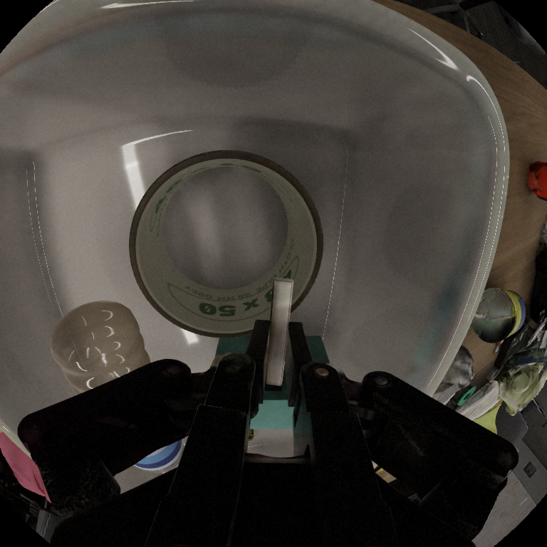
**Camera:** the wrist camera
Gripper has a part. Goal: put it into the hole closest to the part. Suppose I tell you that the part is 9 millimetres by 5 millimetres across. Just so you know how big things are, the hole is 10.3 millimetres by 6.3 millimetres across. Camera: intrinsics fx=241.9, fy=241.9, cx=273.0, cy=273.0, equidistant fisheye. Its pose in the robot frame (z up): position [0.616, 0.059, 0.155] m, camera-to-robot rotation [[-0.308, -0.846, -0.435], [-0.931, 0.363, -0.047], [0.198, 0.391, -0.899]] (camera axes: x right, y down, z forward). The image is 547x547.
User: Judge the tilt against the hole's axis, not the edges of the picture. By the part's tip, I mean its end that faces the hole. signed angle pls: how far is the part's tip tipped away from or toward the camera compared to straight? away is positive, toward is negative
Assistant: -8°
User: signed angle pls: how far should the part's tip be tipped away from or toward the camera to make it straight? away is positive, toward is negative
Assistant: +8°
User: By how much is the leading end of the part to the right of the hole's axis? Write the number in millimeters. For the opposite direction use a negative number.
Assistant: -0.2
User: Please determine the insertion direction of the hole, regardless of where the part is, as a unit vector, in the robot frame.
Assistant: [-0.93, 0.36, 0.00]
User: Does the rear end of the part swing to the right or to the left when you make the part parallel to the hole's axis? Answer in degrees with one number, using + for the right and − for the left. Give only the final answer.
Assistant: -1
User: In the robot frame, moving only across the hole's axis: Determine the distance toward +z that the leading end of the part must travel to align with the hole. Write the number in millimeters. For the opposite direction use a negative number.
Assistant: -1.5
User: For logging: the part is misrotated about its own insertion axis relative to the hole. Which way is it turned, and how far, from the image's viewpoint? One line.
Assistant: clockwise 11 degrees
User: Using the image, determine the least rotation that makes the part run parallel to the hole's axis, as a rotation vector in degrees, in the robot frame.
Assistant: [-3, -7, 3]
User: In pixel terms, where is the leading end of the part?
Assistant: x=273, y=382
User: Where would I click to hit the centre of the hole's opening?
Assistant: x=273, y=386
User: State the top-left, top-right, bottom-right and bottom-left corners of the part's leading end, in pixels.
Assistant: x=266, y=378, x=282, y=381, x=281, y=386, x=264, y=384
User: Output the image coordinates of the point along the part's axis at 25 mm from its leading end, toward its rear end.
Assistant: x=277, y=345
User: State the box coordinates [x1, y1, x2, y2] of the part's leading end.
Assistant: [264, 378, 282, 386]
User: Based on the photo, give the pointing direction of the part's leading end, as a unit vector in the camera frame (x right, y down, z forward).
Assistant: [-0.07, 0.96, 0.26]
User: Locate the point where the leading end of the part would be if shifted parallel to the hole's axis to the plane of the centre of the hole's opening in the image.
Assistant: x=273, y=388
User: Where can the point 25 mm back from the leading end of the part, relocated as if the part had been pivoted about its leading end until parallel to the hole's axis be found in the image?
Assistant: x=276, y=349
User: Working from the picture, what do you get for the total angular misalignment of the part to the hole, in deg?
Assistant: 8
